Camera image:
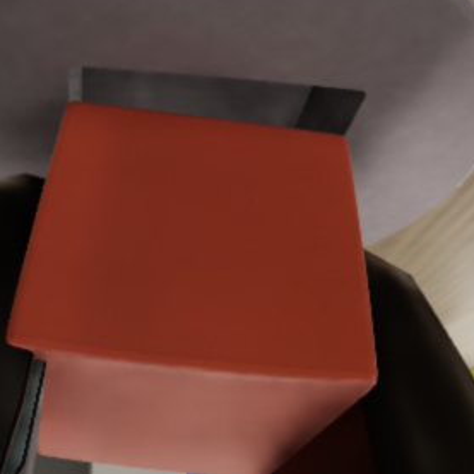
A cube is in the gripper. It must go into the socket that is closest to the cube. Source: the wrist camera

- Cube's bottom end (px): (193, 203)
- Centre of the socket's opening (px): (201, 160)
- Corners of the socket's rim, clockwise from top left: (68, 65), (368, 91), (293, 226), (73, 213)
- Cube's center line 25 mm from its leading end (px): (178, 403)
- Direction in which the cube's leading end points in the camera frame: [0.07, -0.73, 0.68]
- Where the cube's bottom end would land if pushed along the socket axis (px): (192, 166)
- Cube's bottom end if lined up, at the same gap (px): (202, 198)
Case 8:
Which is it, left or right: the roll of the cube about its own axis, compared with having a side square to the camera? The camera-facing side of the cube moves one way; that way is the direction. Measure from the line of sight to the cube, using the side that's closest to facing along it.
Right
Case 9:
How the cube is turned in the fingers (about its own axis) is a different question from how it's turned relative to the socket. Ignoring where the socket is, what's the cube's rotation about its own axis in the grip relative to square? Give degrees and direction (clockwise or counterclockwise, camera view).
6° counterclockwise
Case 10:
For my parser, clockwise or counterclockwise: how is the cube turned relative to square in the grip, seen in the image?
counterclockwise
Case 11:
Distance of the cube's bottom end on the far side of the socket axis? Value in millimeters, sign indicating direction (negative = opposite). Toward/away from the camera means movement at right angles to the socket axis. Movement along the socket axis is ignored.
+1.3
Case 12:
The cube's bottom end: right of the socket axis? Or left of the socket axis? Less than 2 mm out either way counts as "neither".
neither
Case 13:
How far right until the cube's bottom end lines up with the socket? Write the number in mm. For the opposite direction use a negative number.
+1.1
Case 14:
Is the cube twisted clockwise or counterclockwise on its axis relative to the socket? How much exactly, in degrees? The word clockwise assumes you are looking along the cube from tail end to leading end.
Counterclockwise, 1 deg
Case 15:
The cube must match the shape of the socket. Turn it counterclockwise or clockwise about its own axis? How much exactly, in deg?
Clockwise, 1 deg
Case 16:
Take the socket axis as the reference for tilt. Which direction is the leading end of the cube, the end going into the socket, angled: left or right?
right
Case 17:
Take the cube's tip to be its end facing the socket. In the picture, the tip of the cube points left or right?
right
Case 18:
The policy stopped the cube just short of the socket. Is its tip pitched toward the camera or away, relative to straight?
Its tip is pitched away from the camera.
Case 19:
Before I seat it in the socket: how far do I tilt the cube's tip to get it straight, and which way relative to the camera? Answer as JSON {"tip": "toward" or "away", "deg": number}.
{"tip": "toward", "deg": 10}
